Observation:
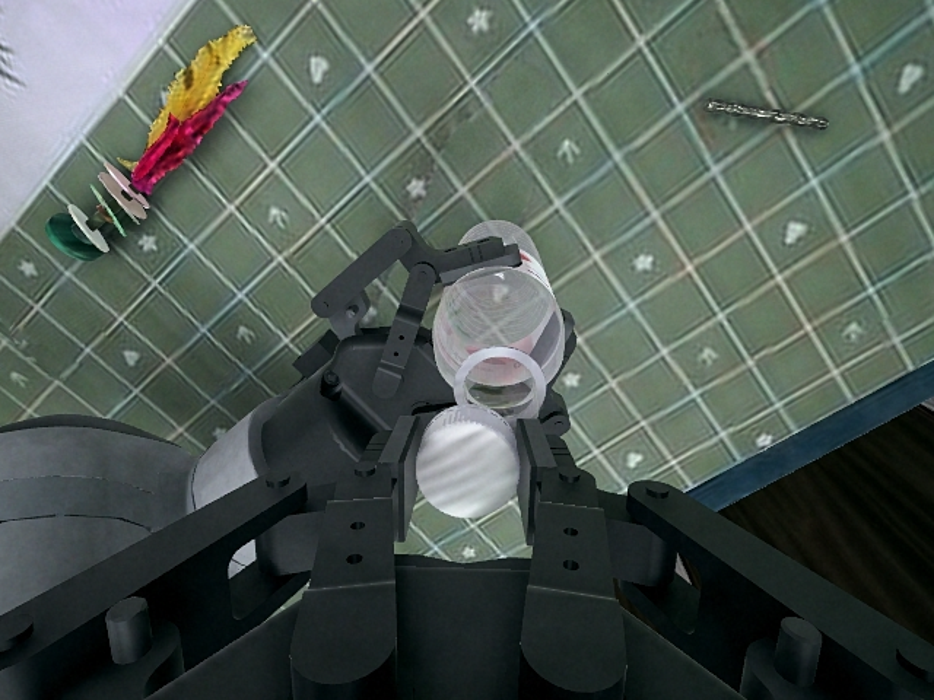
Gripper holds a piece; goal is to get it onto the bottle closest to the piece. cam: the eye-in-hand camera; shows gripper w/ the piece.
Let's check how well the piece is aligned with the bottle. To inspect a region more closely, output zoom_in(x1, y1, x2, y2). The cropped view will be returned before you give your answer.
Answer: zoom_in(310, 300, 530, 520)
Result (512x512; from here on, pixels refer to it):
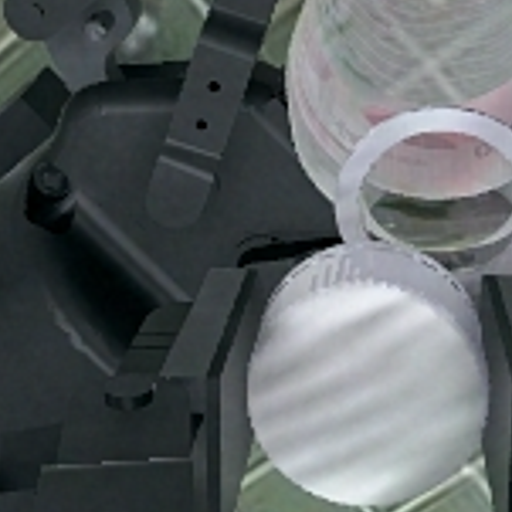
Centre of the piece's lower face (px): (370,347)
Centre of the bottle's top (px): (442,207)
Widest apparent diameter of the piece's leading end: 224 px
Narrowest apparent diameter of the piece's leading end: 209 px
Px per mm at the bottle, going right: 6.5
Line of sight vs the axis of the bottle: 28.1°
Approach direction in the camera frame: [0.05, -0.40, 0.92]
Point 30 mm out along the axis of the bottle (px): (445,316)
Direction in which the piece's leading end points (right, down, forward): [0.03, -0.20, 0.98]
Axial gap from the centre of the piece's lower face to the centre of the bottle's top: 22.6 mm
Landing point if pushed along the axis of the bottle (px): (376,264)

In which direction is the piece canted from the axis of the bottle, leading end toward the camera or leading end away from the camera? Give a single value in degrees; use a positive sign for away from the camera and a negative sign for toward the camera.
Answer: 11.7

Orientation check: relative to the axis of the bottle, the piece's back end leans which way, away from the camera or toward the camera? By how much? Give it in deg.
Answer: Toward, 11.7°

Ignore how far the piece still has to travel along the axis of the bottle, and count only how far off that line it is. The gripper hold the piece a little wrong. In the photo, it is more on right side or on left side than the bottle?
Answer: Left side

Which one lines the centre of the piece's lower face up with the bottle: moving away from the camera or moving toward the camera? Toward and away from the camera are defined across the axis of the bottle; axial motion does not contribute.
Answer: Toward

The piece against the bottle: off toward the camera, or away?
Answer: away
